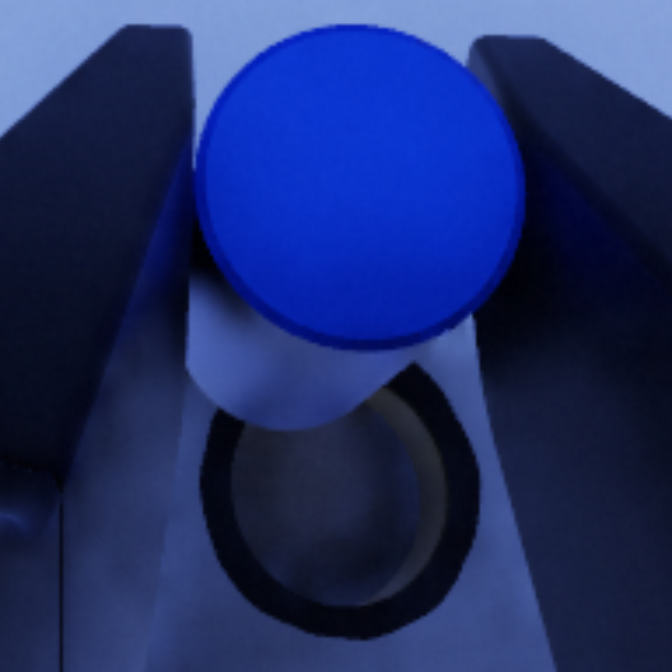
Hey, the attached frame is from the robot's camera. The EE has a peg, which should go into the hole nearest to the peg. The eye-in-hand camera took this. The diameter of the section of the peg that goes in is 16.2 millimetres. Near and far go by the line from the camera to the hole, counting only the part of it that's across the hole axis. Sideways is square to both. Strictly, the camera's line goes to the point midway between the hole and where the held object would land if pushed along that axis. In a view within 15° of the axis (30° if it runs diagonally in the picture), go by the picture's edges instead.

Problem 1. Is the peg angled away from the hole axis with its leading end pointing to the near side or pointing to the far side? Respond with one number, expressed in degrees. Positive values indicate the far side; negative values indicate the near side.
9

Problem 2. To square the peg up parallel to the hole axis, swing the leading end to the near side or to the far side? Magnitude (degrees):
9° to the near side
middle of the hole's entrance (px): (341, 486)
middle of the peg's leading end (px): (284, 316)
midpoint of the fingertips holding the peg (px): (299, 116)
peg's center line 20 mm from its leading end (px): (306, 274)
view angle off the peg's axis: 9°
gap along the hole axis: 10 mm
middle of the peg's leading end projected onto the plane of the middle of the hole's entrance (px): (254, 340)
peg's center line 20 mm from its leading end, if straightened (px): (355, 260)
